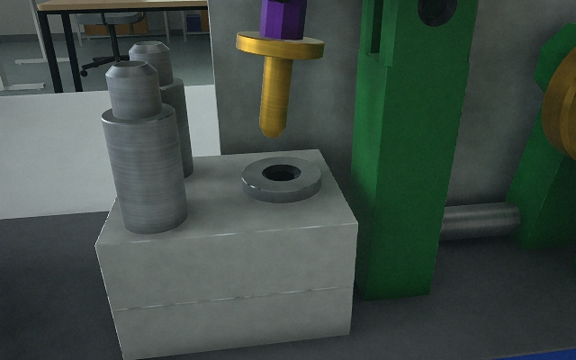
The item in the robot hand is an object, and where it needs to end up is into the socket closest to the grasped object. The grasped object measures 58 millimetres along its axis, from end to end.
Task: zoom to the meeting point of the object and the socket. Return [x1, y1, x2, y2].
[160, 0, 390, 230]
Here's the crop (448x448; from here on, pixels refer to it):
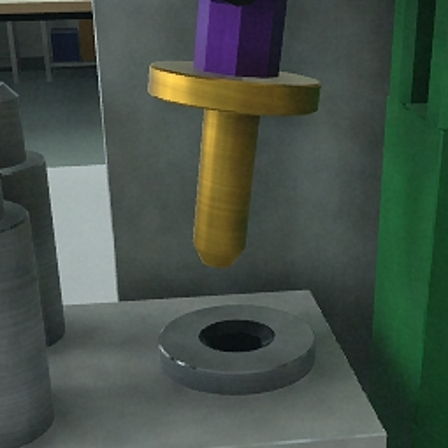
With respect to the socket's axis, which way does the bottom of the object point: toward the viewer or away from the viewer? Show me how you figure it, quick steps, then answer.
Bottom at (217, 263)
30 mm back along its center line: (237, 57)
If it were straight, that would be at (211, 57)
The difference has a component of 1.7 px away from the viewer
At about 1.0 px/mm, that's 1.7 / 1.0 = 1.7 mm
Its rear end leans asin(1.7 / 30) = 3° that way, so its bottom points toward the viewer
Final answer: Toward
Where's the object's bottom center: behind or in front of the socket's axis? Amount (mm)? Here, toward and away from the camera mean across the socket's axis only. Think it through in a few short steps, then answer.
Bottom at (217, 263), socket at (236, 335)
Gap along the axis ≈ 14.5 mm
Pushed straight in, it lands at (219, 348)
Its miss has a component of 12.2 px toward the viewer
Scale that way ≈ 2.69 px/mm
Offset = 12.2 / 2.69 = 4.5 mm
Final answer: In front, 4.5 mm
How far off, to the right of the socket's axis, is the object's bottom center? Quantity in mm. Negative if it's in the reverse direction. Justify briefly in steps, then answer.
Bottom at (217, 263), socket at (236, 335)
Gap along the axis ≈ 14.5 mm
Pushed straight in, it lands at (219, 348)
Its miss has a component of 17.4 px to the left
Scale that way ≈ 6.15 px/mm
Offset = 17.4 / 6.15 = 2.8 mm
Final answer: -2.8
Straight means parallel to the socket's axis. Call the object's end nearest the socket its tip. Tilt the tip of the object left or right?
Right
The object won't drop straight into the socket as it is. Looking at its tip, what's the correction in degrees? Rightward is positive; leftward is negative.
+7°
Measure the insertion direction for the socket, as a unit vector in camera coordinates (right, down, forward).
[0.01, 0.89, 0.45]
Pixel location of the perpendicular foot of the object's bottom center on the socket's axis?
(235, 252)
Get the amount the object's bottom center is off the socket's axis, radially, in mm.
5.3 mm
